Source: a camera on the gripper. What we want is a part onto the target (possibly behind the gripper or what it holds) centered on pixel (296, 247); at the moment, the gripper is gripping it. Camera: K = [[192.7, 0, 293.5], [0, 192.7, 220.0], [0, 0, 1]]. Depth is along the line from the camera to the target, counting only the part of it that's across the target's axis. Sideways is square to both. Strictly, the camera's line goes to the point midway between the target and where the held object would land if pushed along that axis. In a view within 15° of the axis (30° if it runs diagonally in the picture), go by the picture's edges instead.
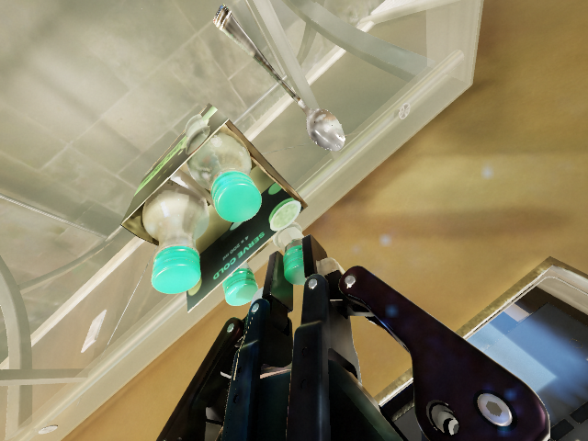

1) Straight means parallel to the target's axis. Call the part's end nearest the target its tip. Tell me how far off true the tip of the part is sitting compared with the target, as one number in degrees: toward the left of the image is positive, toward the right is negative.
-21°
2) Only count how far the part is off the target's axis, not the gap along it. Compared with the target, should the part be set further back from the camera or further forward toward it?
Further forward
